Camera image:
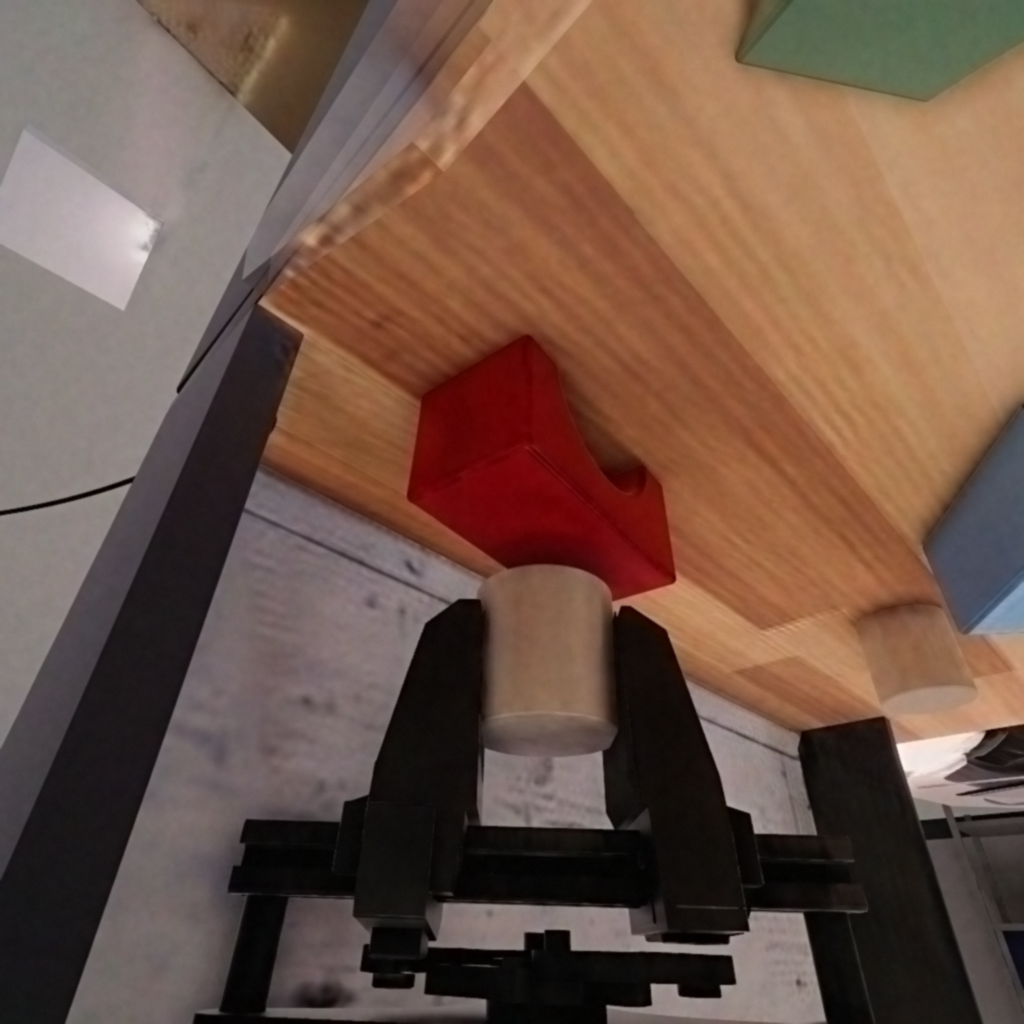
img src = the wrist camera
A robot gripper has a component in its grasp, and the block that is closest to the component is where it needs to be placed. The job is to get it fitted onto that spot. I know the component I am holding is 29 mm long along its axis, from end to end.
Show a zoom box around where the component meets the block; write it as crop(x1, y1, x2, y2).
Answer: crop(290, 260, 850, 820)
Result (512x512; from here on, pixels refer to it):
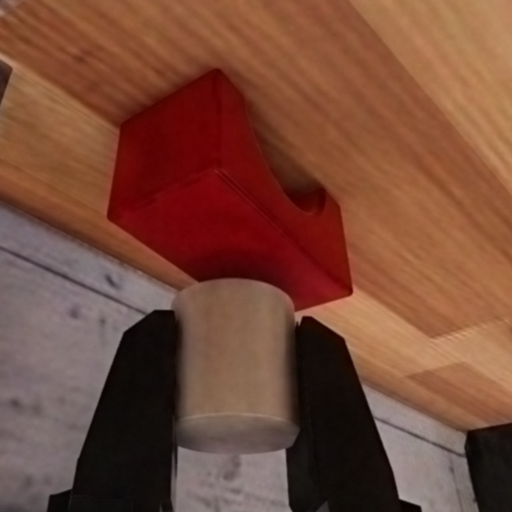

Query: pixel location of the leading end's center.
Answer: (231, 308)

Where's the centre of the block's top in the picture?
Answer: (241, 262)

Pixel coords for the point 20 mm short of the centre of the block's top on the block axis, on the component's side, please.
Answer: (242, 342)

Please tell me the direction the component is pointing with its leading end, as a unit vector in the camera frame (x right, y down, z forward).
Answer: [0.02, -0.81, 0.58]

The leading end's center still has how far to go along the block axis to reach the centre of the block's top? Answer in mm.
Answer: 8 mm

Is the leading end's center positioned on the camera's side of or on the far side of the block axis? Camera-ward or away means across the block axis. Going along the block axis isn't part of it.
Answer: far side

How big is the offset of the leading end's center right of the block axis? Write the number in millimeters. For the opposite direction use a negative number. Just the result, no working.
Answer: -2

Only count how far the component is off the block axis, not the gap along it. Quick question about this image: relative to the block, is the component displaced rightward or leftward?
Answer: It's displaced leftward.
